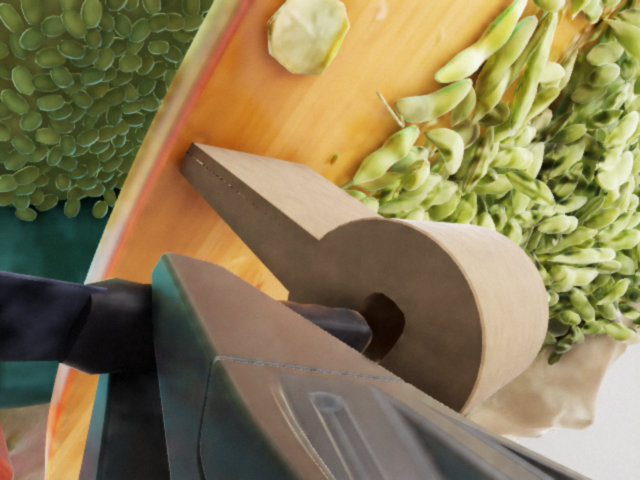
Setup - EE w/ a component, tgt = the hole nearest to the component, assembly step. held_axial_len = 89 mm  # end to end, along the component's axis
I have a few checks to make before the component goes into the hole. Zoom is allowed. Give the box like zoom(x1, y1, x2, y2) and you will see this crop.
zoom(280, 260, 440, 420)
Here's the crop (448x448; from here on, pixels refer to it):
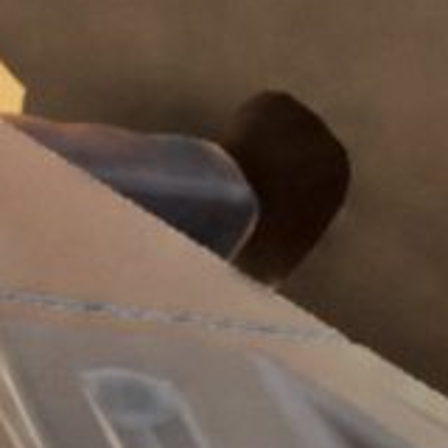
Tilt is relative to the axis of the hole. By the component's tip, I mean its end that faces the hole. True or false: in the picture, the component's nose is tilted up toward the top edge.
False
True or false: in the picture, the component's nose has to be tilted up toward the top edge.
True
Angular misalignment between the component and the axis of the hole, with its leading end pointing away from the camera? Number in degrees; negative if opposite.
-5
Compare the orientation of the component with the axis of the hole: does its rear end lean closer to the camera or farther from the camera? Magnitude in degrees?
Farther, 5°
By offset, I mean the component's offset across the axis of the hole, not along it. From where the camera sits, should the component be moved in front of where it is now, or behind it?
in front
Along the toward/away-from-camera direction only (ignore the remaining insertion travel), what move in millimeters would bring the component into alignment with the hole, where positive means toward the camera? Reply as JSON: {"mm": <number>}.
{"mm": 2.7}
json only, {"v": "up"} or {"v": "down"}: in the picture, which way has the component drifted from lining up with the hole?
{"v": "down"}
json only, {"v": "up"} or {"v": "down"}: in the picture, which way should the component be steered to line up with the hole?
{"v": "up"}
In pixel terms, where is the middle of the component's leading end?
(219, 232)
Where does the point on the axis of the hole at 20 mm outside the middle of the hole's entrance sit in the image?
(109, 236)
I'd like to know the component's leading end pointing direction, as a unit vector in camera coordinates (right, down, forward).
[0.68, 0.18, 0.71]
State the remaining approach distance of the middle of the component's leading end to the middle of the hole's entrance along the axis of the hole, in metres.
0.0025 m
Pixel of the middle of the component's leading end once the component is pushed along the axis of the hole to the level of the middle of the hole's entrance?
(235, 227)
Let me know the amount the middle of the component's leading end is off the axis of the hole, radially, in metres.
0.0033 m
